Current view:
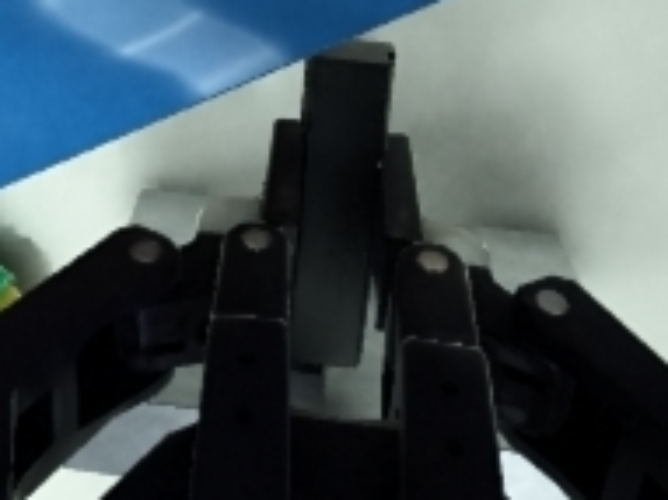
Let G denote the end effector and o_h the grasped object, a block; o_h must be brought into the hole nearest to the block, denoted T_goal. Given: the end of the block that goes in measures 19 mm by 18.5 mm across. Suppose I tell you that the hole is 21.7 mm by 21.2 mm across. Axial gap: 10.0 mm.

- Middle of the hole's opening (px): (279,363)
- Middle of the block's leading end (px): (320,340)
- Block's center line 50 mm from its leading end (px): (341,130)
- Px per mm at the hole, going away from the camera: 3.1
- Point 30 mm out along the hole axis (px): (289,248)
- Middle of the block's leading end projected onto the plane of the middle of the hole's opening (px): (316,378)
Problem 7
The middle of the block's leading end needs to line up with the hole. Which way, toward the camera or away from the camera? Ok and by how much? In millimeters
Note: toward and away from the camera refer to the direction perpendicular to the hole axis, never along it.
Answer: Away, 2.8 mm
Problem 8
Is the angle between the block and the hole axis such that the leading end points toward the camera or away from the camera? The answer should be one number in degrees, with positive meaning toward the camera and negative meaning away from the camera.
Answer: +3
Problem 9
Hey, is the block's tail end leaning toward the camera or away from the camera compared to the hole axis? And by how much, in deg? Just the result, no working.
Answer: Away, 3 degrees
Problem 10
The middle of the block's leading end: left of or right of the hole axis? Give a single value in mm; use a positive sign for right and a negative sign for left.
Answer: +8.6
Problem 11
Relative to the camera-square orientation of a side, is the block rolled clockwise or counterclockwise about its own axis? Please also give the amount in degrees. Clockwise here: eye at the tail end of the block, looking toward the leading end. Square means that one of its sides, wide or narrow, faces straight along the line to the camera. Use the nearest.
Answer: Counterclockwise, 2 degrees
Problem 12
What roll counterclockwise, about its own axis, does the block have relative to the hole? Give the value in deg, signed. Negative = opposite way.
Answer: -2
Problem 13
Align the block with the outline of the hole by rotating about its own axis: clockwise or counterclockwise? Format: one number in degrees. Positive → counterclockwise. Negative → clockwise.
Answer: +2
